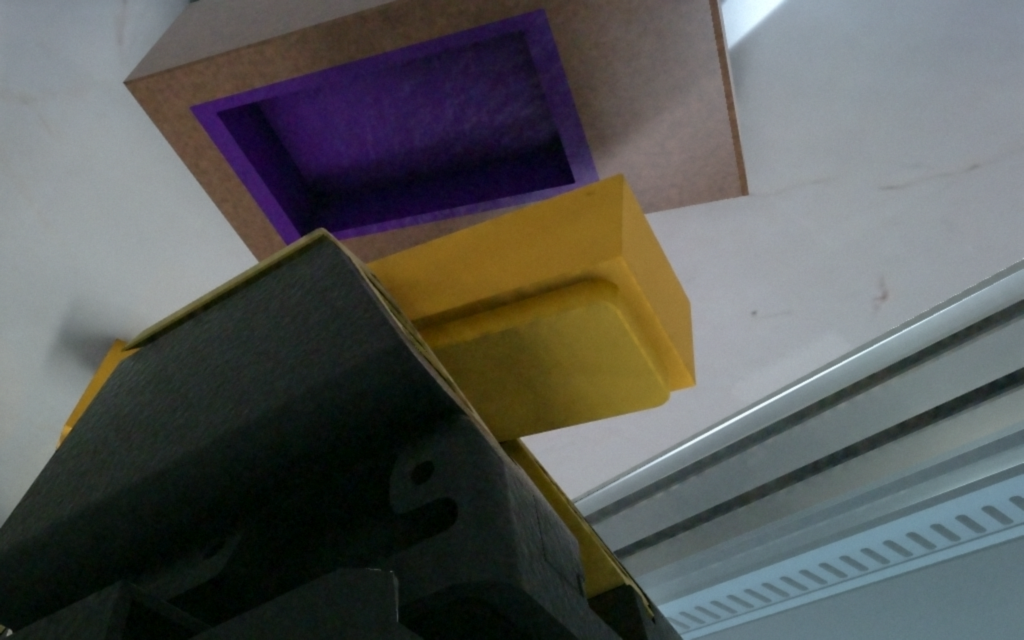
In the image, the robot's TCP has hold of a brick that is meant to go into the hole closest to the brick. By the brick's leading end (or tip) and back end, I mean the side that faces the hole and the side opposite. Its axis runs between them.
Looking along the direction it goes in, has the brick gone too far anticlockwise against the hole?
Yes
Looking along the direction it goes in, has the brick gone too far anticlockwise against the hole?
Yes
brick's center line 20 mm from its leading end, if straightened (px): (478, 378)
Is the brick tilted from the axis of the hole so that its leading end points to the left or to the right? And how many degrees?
left, 0.9°
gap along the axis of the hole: 34 mm
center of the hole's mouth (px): (397, 148)
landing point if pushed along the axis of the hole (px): (515, 179)
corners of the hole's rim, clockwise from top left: (215, 112), (522, 28), (576, 183), (302, 238)
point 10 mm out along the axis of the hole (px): (386, 177)
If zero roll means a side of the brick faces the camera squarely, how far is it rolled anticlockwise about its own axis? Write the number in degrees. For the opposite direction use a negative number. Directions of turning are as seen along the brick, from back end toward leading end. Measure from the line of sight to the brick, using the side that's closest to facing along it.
35.9
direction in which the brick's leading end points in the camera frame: [0.10, -0.73, 0.67]
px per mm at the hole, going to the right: 4.8
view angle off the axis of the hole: 38.2°
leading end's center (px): (494, 293)
